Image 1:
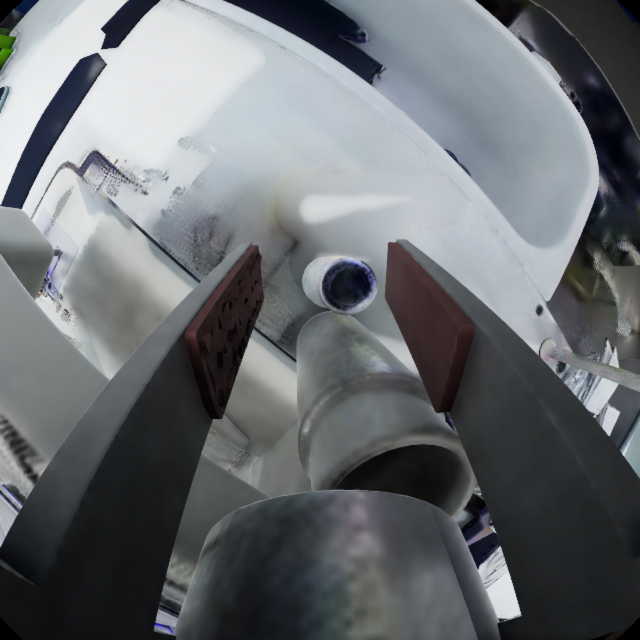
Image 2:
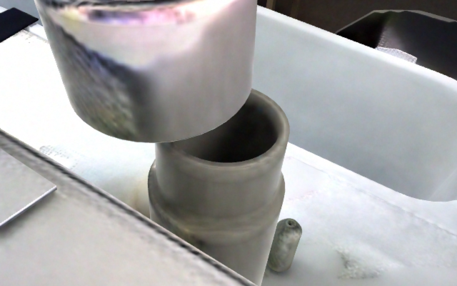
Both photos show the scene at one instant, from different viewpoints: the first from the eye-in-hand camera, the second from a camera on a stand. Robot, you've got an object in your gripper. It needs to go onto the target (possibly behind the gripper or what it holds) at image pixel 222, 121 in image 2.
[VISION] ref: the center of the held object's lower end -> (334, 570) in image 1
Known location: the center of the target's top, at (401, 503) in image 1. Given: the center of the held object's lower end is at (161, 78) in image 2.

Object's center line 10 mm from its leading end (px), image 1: (335, 604)
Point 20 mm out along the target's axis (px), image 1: (422, 551)
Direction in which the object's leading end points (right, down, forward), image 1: [0.00, -0.22, 0.97]
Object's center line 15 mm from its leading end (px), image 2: (157, 41)
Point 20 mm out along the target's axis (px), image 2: (226, 78)
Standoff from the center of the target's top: 21.3 mm
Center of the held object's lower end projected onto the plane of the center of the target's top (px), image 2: (163, 124)
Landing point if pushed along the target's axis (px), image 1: (326, 514)
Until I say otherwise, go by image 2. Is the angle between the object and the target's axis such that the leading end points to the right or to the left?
Right
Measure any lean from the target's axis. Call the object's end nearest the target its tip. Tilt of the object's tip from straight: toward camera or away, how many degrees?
Away, 3°
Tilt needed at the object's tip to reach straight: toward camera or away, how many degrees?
Toward, 3°
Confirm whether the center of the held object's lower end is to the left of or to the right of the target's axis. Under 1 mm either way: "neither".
Left
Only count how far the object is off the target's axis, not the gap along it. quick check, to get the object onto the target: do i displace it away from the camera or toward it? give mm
away from the camera, 3.4 mm
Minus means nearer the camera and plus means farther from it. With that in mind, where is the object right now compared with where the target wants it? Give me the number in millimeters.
-3.4 mm
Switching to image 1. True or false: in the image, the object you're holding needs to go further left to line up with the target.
False
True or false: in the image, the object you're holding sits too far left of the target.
True
